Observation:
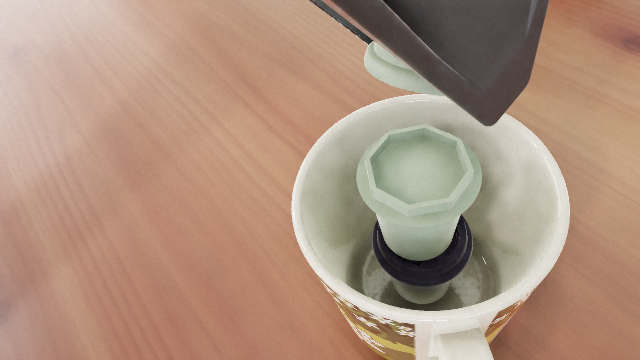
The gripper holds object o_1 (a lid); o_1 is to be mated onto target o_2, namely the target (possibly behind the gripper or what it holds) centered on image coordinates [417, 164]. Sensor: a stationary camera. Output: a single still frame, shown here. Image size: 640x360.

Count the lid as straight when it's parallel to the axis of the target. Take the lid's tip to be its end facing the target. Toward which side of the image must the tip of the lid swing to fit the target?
Right

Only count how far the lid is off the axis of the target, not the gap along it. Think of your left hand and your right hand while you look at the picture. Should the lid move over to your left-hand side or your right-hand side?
It should move over to the left-hand side.

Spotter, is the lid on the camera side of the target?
No

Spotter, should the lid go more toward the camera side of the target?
Yes

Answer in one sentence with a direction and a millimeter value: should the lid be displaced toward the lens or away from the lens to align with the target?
It should be displaced 7.1 mm toward the lens.

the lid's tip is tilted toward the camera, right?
yes

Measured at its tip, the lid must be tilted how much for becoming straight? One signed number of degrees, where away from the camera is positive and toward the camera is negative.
+20.8°

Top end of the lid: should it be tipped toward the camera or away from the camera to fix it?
toward
